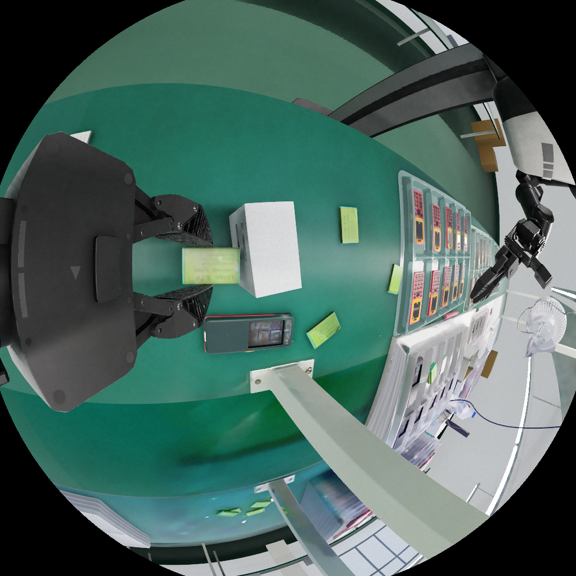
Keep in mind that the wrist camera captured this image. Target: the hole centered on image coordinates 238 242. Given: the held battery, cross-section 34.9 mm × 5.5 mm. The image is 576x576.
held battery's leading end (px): x=239, y=265
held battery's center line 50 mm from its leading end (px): x=188, y=265
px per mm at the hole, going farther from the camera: 0.2
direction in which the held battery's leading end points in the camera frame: [0.95, -0.01, 0.32]
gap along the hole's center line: 0.46 cm
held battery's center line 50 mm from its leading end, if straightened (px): x=188, y=275
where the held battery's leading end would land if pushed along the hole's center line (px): x=244, y=264
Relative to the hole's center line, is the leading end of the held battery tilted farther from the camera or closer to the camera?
closer
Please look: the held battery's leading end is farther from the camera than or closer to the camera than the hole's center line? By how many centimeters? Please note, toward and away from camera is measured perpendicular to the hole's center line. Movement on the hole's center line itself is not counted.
Can't tell exactly from this view: somewhere between 2.70 cm closer and 0.80 cm closer. I'd look again from closer, or from another side.
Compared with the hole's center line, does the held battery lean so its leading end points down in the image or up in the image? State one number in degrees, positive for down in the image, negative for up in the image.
9.8
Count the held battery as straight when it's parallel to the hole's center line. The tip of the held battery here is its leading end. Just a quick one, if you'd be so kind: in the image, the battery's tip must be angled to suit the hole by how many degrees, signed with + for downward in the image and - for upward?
-9.8°
